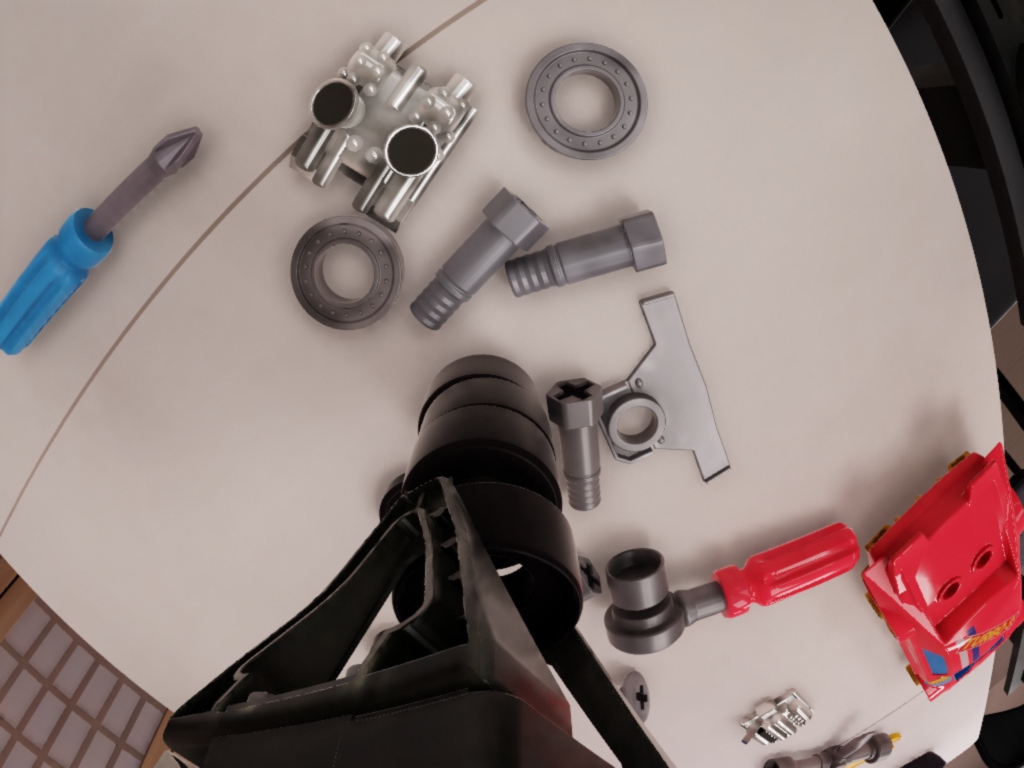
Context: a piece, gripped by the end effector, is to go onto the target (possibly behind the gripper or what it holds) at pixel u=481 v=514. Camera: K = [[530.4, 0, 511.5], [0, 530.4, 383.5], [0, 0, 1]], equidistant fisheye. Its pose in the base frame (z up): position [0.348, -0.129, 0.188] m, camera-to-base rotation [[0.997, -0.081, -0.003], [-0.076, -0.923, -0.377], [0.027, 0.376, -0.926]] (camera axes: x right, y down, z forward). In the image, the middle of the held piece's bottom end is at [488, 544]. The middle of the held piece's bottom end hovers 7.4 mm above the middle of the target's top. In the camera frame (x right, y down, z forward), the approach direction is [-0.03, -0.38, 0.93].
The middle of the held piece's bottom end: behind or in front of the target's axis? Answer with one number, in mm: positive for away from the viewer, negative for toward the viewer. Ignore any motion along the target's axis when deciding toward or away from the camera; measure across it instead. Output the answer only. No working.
4.7
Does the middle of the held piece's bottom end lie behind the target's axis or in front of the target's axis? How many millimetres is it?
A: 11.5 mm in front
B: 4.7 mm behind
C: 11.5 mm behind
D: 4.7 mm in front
B
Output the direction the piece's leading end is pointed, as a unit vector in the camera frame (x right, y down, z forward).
[-0.02, -0.45, 0.89]
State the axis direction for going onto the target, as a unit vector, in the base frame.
[0.00, 0.00, -1.00]
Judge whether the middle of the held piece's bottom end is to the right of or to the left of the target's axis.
Right
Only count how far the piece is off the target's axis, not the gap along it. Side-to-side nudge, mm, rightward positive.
-2.3 mm
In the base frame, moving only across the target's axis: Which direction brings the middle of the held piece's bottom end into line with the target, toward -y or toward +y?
+y
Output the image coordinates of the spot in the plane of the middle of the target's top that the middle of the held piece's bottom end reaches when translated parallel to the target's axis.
[489, 527]
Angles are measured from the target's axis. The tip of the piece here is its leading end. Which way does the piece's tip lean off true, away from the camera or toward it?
Toward
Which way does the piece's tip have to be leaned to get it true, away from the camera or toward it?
Away
